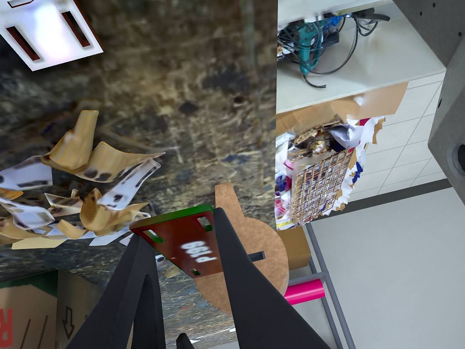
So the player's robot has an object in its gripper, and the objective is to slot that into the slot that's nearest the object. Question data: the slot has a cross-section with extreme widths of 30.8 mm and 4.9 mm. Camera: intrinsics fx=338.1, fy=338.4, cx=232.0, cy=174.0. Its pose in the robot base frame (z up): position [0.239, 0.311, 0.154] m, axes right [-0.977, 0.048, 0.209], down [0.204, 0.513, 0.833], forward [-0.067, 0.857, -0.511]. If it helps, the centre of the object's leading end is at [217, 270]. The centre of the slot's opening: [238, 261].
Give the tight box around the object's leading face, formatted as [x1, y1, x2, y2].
[192, 262, 243, 278]
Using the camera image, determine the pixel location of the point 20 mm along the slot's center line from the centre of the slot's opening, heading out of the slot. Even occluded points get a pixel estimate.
[233, 251]
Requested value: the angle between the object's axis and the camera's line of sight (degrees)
18
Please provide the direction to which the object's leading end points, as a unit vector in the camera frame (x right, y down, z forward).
[0.17, 0.47, 0.86]
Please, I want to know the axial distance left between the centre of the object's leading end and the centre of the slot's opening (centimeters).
2.90
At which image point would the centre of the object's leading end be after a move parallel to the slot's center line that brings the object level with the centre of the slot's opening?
[227, 281]
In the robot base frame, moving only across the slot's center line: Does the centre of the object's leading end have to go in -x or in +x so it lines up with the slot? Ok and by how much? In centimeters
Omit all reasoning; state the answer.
0.98 cm -x
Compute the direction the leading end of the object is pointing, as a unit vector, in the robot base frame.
[-0.12, 0.99, -0.01]
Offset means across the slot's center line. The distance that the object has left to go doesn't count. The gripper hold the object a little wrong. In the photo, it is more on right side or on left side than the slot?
Left side
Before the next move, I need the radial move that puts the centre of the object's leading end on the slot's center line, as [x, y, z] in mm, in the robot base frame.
[-9.8, -1.2, -10.6]
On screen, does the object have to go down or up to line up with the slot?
Up
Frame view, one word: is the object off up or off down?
down
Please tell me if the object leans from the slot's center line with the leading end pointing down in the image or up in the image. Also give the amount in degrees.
1° up
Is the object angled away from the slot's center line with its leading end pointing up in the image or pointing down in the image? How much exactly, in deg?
1° up
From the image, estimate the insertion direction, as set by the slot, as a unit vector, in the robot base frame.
[-0.12, 0.99, 0.00]
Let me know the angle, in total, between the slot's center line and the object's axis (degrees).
1
